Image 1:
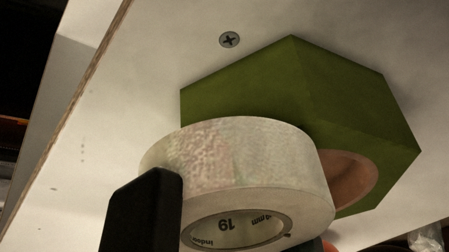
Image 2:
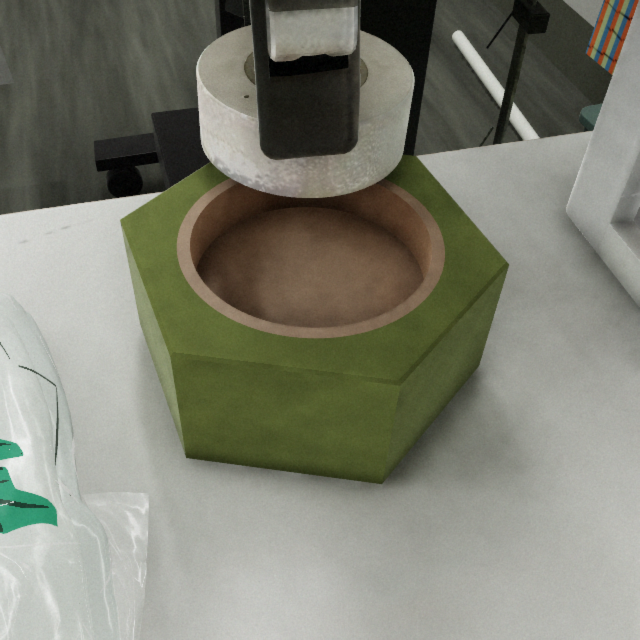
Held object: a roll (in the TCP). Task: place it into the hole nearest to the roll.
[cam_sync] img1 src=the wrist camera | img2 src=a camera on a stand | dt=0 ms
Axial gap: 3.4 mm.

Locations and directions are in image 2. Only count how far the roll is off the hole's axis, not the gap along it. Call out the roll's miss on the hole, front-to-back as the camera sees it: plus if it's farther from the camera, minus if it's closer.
+38 mm
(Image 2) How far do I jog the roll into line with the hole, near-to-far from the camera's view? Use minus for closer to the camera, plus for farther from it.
-38 mm
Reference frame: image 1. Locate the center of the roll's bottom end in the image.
(228, 170)
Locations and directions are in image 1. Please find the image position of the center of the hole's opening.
(293, 194)
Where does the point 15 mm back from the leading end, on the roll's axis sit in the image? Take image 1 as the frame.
(234, 216)
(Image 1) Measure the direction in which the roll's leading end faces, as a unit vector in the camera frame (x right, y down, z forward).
[-0.11, -0.79, 0.60]
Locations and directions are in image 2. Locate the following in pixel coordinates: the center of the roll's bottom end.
(302, 137)
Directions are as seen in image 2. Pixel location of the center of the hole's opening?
(311, 239)
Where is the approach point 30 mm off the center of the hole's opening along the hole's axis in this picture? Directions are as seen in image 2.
(316, 129)
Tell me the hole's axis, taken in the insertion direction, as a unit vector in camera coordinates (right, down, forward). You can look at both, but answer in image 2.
[-0.04, 0.69, 0.72]
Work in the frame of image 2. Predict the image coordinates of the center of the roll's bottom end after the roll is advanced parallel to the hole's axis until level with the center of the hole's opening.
(302, 148)
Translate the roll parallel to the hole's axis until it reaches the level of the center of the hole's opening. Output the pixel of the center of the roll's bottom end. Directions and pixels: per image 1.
(227, 161)
